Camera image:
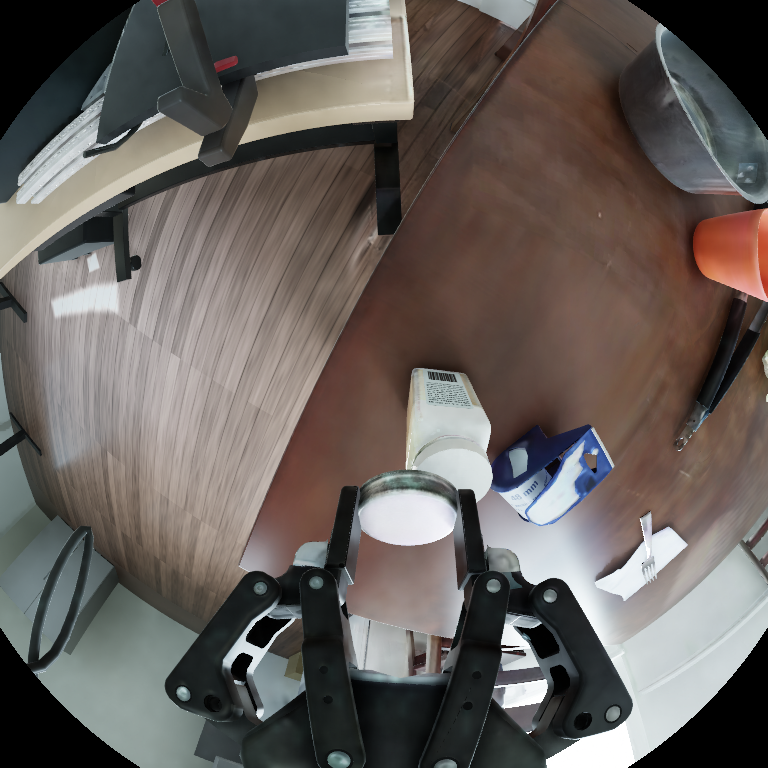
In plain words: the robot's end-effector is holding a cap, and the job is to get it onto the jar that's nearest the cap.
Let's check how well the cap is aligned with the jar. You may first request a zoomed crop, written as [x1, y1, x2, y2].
[290, 360, 600, 670]
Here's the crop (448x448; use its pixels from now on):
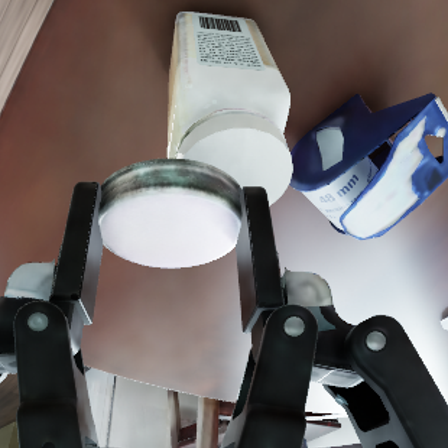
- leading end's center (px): (170, 205)
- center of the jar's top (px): (235, 177)
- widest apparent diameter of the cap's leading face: 148 px
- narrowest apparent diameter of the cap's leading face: 85 px
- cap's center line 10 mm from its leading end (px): (169, 232)
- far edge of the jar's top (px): (236, 218)
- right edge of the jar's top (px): (293, 169)
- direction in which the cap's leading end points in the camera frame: [0.08, -0.53, 0.84]
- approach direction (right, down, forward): [0.07, -0.36, 0.93]
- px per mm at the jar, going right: 3.0
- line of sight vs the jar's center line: 40°
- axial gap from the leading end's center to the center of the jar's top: 14 mm
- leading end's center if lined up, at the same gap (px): (240, 204)
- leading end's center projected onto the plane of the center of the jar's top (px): (170, 177)
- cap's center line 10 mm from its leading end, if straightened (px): (170, 228)

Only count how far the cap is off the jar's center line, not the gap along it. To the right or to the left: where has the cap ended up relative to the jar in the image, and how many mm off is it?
To the left, 21 mm

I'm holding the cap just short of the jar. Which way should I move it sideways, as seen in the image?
Right.

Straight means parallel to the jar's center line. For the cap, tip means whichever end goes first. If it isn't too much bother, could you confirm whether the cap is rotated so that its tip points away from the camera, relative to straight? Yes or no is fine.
No

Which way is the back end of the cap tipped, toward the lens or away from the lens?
Away from the lens

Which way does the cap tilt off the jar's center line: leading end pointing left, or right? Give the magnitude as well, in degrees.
right, 2°

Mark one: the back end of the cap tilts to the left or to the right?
left
